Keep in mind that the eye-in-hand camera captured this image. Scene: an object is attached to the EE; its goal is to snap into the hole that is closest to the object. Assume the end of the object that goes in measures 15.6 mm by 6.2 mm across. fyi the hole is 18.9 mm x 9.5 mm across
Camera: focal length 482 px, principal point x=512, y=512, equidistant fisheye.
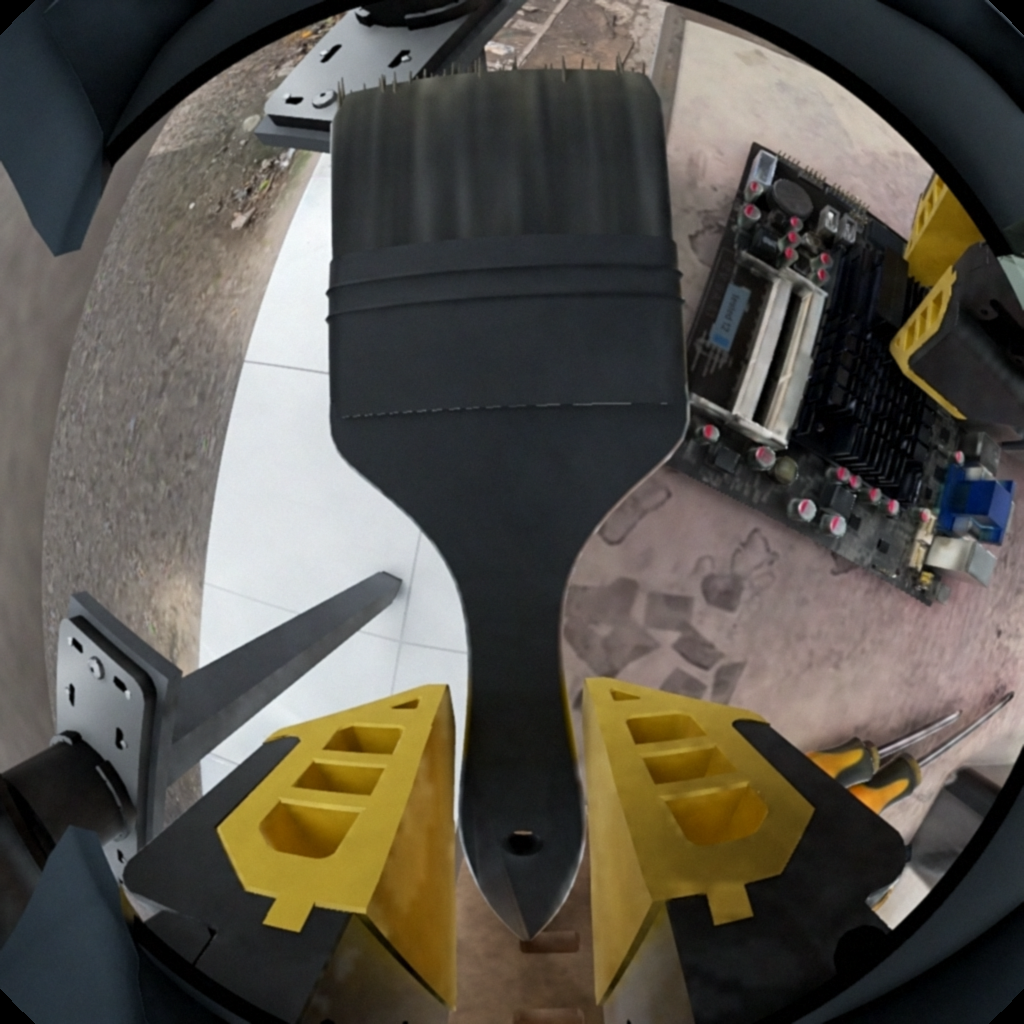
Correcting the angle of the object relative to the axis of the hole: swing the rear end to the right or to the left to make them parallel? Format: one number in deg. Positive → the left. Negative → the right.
0
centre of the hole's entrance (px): x=549, y=942
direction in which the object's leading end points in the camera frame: [0.04, 0.99, 0.17]
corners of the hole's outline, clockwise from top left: x=519, y=931, x=579, y=930, x=580, y=952, x=518, y=953
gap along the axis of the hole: 5.1 mm
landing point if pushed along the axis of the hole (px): x=527, y=944
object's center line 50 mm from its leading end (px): x=523, y=838
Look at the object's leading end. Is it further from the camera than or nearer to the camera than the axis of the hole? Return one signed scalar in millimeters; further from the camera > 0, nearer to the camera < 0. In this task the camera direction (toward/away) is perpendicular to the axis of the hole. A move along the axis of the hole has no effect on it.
-0.7
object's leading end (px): x=527, y=935
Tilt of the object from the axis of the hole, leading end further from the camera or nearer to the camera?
further
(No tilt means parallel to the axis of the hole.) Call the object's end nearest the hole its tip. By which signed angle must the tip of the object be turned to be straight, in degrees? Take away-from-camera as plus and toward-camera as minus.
-7°
